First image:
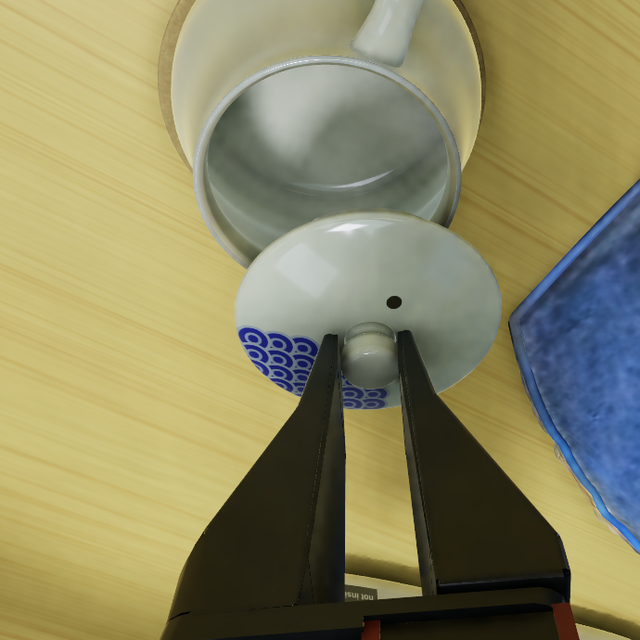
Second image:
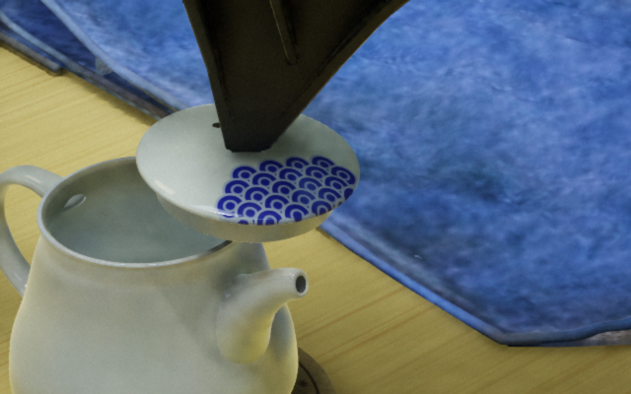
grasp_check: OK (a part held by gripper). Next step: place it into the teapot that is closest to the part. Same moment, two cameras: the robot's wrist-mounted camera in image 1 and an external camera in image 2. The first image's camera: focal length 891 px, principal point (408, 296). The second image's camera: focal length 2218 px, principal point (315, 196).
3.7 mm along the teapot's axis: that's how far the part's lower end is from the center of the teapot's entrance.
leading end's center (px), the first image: (368, 289)
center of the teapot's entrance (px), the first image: (329, 185)
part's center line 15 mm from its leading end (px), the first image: (369, 331)
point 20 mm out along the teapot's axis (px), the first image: (329, 230)
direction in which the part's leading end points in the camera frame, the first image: [-0.06, -0.66, 0.75]
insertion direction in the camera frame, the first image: [-0.07, -0.58, 0.81]
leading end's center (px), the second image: (245, 194)
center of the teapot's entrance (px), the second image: (145, 207)
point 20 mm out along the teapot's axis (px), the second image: (142, 146)
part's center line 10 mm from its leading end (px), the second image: (248, 164)
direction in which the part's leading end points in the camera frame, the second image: [-0.10, 0.84, 0.54]
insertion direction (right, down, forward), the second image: [0.01, 0.86, 0.51]
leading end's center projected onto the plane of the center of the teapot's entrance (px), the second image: (245, 205)
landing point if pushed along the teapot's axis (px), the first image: (367, 281)

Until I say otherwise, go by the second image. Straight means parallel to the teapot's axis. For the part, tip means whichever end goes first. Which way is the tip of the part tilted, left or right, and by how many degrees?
Left, 6 degrees

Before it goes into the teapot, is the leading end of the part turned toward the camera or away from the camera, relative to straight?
away

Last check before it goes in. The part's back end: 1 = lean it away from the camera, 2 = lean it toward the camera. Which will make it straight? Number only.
1
